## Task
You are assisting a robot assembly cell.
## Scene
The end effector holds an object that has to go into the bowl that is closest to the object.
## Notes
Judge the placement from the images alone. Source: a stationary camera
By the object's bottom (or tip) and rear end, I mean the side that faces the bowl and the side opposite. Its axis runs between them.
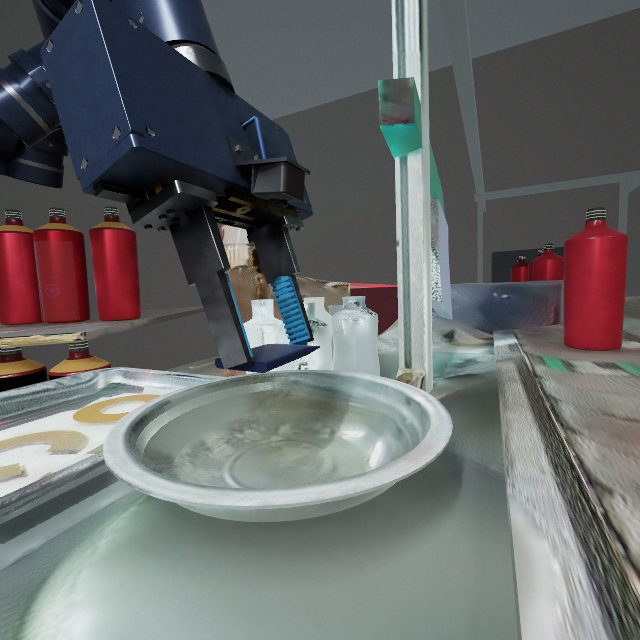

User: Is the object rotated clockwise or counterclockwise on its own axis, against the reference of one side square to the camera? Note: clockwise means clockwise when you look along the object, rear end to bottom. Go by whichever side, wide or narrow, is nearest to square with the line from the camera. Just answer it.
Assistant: Clockwise

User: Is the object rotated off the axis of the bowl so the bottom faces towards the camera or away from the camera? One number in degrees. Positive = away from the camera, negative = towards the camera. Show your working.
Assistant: If it were straight, the object would be seen about 79° from end-on
It's seen about 78° from end-on
Its rear end leans 79 - 78 = 1° towards the camera, so its bottom points away from the camera
So: 1

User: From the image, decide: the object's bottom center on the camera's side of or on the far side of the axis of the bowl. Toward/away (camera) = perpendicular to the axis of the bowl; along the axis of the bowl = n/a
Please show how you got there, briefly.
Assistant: Bottom at [269, 359], bowl at [287, 409]
Gap along the axis ≈ 36.0 mm
Pushed straight in, it lands at [272, 415]
Its miss has a component of 5.4 px towards the camera
Scale that way ≈ 0.53 px/mm
Offset = 5.4 / 0.53 = 10.2 mm
So: Camera's side
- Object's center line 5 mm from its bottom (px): [269, 351]
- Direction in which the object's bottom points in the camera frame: [0.03, 0.99, 0.10]
